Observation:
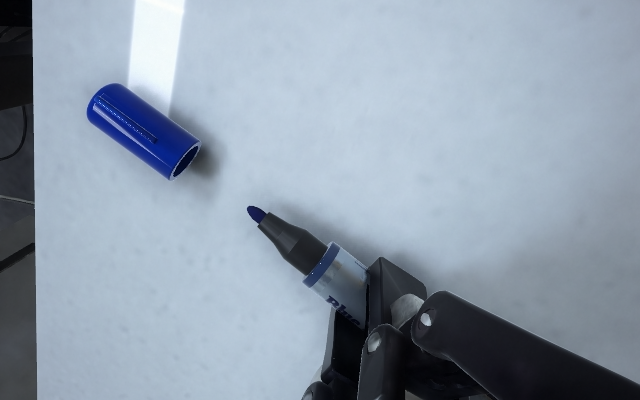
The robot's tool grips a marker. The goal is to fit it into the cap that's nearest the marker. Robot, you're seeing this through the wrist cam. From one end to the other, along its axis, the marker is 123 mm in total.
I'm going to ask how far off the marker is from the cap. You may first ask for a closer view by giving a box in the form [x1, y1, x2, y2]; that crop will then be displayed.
[120, 110, 350, 340]
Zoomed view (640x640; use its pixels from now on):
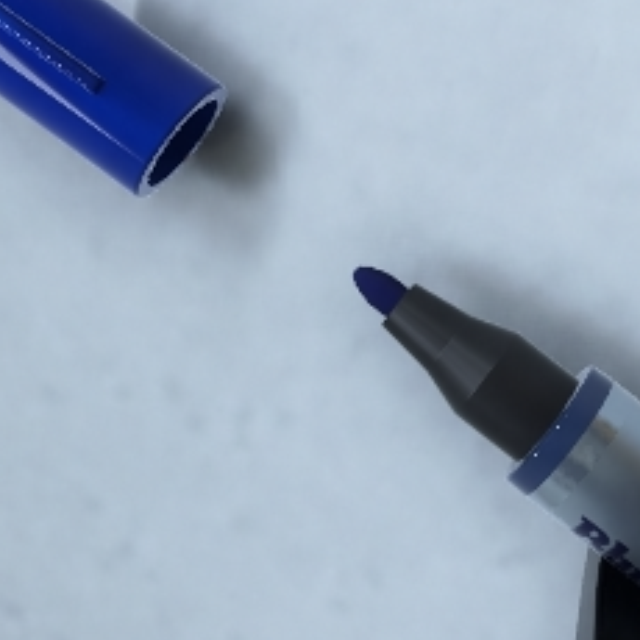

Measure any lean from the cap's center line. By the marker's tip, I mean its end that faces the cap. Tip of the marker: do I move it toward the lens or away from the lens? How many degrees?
Toward the lens, 4°

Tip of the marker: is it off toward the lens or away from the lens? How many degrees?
Away from the lens, 4°

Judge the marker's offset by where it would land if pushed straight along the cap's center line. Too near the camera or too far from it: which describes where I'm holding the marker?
Too near the camera.

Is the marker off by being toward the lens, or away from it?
Toward the lens, 3.5 mm.

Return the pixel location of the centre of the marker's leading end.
[354, 269]

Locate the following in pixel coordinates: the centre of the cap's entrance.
[183, 142]

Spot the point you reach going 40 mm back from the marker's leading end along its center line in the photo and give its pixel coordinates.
[604, 465]

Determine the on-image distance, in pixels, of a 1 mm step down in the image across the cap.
8.0

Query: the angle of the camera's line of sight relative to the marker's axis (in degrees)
84°

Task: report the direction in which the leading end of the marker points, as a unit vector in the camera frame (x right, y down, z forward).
[-0.78, -0.62, -0.03]

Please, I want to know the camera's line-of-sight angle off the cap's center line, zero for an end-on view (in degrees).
78°

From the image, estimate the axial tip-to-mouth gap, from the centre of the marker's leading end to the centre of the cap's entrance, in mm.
26.8 mm

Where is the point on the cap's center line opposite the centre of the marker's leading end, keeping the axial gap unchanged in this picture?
[356, 269]

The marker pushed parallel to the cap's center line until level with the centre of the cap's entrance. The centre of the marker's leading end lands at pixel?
[177, 140]
